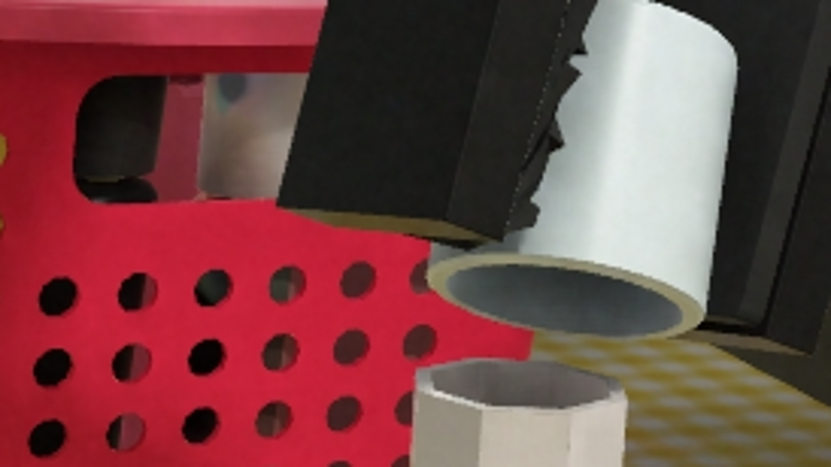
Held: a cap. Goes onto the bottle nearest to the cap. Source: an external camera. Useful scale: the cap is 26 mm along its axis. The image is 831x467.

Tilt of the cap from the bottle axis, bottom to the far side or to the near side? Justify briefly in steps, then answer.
If it were straight, the cap would be seen about 78° from end-on
It's seen about 105° from end-on
Its upper end leans 105 - 78 = 27° to the far side, so its bottom points to the near side
Answer: near side
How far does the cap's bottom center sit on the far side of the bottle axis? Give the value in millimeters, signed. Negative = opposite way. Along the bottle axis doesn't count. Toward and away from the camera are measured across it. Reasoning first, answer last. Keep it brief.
Bottom at (564, 301), bottle at (520, 384)
Gap along the axis ≈ 8.4 mm
Pushed straight on, it lands at (558, 390)
Its miss has a component of 3.0 px to the near side
Scale that way ≈ 2.62 px/mm
Offset = 3.0 / 2.62 = 1.1 mm
Answer: -1.1
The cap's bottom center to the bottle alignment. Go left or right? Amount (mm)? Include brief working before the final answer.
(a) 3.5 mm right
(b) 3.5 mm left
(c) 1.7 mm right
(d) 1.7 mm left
Bottom at (564, 301), bottle at (520, 384)
Gap along the axis ≈ 8.4 mm
Pushed straight on, it lands at (558, 390)
Its miss has a component of 37.6 px right
Scale that way ≈ 10.82 px/mm
Offset = 37.6 / 10.82 = 3.5 mm
Answer: b
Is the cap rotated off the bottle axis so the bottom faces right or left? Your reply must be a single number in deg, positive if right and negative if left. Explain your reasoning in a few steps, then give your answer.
Bottom at (564, 301)
20 mm back along its center line: (594, 97)
If it were straight, that would be at (581, 85)
The difference has a component of 15.4 px right
At about 10.89 px/mm, that's 15.4 / 10.89 = 1.4 mm
Its upper end leans asin(1.4 / 20) = 4° that way, so its bottom points left
Answer: -4
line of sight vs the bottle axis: 76 degrees
